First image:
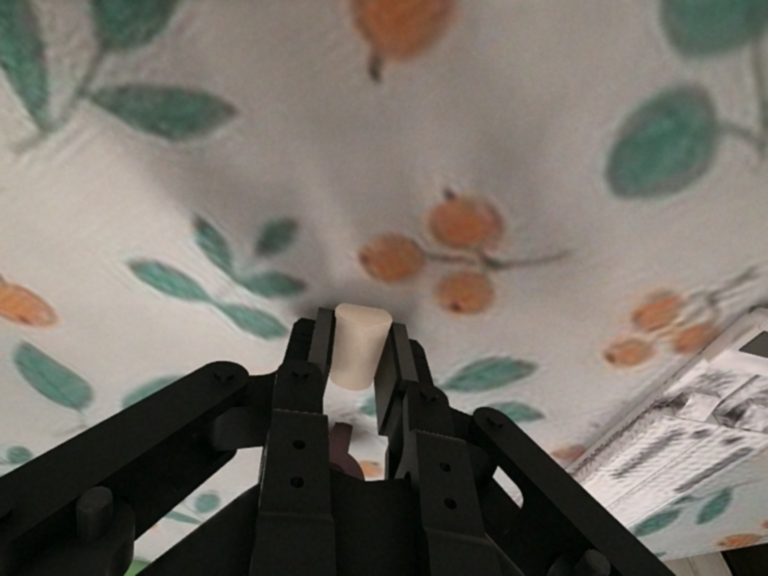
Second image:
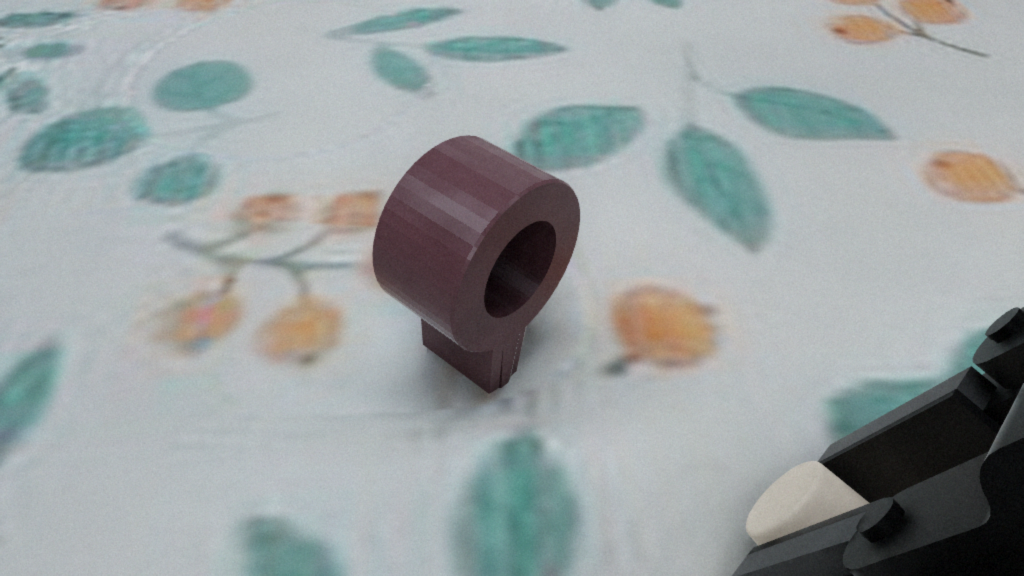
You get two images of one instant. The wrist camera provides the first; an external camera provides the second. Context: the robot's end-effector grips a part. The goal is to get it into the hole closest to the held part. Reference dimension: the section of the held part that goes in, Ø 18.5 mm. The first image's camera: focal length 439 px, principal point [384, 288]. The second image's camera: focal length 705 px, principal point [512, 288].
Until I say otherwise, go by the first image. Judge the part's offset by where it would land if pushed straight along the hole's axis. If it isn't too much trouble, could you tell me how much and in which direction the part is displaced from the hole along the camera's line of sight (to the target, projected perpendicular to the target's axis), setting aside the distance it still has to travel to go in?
13.5 mm away from the camera
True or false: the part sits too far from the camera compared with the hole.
True
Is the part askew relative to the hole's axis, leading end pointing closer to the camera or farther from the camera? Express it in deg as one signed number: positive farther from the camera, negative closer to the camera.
-22
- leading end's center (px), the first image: [350, 379]
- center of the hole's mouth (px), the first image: [325, 483]
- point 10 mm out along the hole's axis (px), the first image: [328, 472]
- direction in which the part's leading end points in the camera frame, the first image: [-0.20, 0.93, 0.31]
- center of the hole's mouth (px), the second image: [521, 270]
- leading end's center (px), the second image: [781, 495]
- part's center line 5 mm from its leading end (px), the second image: [805, 519]
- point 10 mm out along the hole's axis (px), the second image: [565, 297]
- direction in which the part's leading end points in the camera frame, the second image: [-0.70, -0.70, 0.14]
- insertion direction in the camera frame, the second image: [-0.75, -0.48, 0.45]
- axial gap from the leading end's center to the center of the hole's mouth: 54.6 mm
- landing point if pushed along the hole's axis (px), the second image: [519, 321]
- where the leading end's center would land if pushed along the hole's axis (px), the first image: [331, 453]
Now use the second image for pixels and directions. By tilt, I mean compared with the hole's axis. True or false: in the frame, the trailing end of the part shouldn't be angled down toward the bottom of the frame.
True
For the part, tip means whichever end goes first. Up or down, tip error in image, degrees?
Up 12°
